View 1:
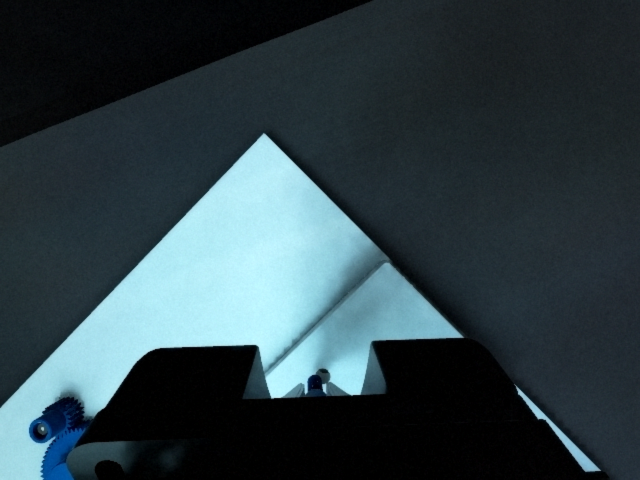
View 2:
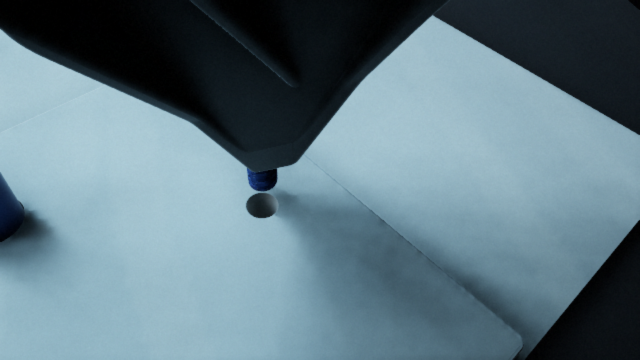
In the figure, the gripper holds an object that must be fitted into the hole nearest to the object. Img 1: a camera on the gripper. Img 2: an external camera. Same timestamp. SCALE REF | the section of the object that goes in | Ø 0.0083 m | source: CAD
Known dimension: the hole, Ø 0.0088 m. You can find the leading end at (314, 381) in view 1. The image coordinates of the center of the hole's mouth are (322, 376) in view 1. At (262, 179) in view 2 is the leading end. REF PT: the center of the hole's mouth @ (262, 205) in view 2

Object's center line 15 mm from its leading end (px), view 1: (315, 395)
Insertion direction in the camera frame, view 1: [0.09, 0.00, 1.00]
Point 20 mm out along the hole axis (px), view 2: (260, 158)
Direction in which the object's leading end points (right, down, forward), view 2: [-0.05, 0.53, 0.85]
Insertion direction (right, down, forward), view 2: [-0.06, 0.64, 0.77]
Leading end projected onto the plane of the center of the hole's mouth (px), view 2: (263, 193)
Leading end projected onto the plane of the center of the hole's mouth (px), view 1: (315, 376)
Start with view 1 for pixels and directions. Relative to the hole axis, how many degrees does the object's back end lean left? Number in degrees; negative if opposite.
-8
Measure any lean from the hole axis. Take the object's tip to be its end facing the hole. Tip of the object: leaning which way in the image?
Left
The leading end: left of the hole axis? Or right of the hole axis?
Left
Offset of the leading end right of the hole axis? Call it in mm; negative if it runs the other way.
-4.0
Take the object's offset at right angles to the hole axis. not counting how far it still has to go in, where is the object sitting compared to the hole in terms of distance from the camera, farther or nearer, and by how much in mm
farther, 0.9 mm
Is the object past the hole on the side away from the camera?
Yes
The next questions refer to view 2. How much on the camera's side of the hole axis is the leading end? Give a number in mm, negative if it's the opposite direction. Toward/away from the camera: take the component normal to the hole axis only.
-4.1
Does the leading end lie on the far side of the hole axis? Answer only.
Yes
